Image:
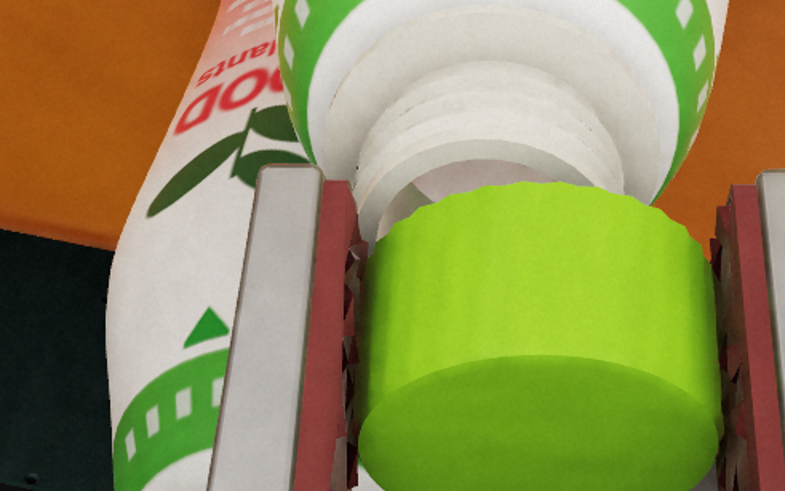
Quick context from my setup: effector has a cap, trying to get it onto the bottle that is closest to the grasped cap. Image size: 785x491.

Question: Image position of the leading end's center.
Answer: [537, 293]
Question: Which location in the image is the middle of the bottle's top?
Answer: [486, 250]
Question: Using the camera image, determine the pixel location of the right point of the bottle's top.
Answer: [620, 254]
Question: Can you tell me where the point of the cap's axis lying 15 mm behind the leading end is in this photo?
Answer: [538, 441]
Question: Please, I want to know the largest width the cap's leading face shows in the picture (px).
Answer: 351 px
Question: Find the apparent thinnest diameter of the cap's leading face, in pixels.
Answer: 204 px
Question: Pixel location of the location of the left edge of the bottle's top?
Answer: [352, 246]
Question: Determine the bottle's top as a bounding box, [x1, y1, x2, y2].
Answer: [353, 139, 618, 350]
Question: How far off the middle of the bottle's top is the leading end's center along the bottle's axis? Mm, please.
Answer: 6.5 mm
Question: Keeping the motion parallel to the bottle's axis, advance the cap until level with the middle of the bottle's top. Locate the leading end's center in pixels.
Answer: [537, 249]
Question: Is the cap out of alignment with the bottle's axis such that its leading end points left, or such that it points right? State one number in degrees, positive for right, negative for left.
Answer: -1
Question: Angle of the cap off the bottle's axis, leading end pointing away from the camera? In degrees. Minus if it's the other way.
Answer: -16
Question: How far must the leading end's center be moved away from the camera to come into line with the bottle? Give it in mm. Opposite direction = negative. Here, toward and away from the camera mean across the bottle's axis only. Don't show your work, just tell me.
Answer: 0.3
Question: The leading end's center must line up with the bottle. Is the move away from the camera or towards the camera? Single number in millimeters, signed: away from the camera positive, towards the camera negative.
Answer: 0.3
